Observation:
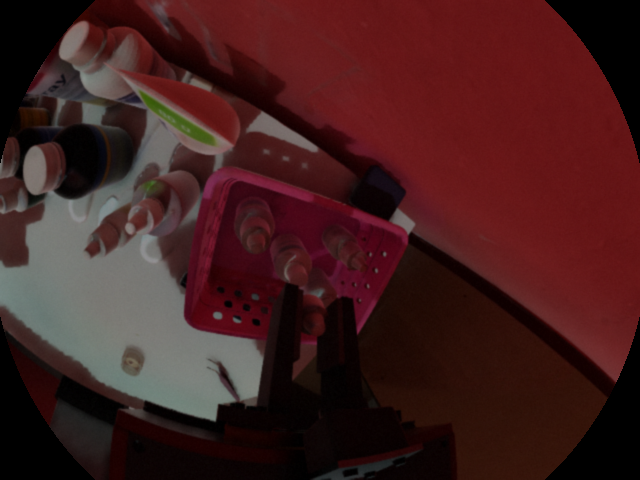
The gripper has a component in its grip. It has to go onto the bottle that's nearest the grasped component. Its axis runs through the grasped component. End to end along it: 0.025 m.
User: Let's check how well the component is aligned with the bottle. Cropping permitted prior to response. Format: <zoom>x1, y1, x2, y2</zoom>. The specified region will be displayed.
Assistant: <zoom>240, 240, 360, 360</zoom>
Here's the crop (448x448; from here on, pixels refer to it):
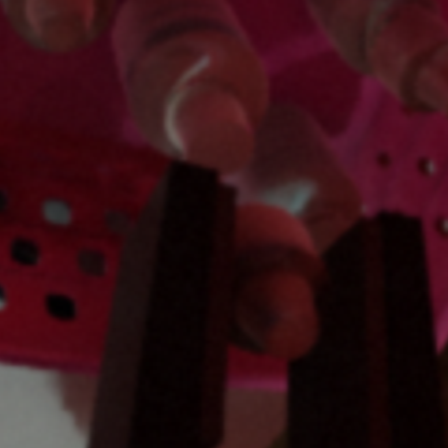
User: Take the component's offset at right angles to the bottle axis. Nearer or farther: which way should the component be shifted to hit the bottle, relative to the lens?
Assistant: Farther
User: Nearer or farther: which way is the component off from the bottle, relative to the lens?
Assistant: Nearer
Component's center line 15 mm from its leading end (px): (272, 302)
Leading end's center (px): (249, 259)
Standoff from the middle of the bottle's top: 34.2 mm
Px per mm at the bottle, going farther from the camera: 4.3
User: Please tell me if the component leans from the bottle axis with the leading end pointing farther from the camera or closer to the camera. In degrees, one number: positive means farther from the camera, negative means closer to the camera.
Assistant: 15.8
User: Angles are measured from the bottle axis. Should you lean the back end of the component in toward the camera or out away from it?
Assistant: away
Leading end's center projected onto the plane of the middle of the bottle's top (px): (204, 144)
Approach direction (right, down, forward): [-0.30, -0.39, 0.87]
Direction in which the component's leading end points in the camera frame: [-0.26, -0.12, 0.96]
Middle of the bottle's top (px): (221, 149)
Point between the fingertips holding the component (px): (266, 239)
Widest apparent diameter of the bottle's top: 70 px
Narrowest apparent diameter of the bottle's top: 57 px
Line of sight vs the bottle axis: 35.4°
